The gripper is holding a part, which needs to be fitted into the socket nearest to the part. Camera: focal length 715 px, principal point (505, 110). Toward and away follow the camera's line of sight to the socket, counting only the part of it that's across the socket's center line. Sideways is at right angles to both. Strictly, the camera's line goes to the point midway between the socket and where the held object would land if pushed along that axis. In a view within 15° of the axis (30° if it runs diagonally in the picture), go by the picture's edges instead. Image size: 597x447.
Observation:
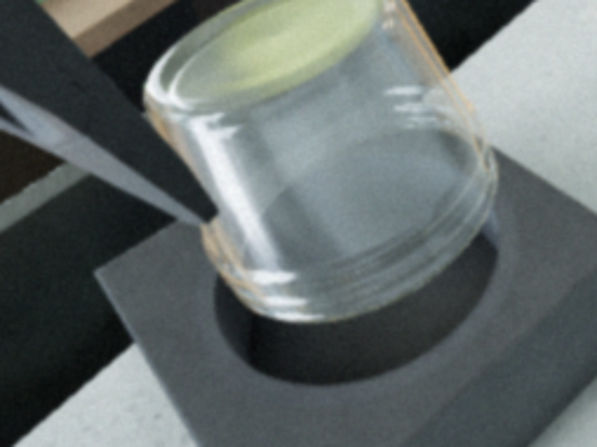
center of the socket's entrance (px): (357, 252)
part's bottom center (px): (366, 211)
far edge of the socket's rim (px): (326, 166)
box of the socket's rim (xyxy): [215, 153, 498, 385]
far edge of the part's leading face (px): (341, 146)
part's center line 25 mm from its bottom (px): (331, 148)
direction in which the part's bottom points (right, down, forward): [0.28, 0.79, 0.54]
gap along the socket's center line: 8.4 mm
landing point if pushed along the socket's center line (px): (372, 230)
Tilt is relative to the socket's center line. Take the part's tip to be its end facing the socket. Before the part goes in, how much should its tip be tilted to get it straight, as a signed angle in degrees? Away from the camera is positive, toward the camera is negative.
+8°
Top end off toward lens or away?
away
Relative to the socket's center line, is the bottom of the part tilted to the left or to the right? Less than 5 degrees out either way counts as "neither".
right
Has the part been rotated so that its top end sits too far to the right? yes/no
no
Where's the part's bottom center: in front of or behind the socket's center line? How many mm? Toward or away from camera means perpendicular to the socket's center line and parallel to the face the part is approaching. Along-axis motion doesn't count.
6.2 mm behind
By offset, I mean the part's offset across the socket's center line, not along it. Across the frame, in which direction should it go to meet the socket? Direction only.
left
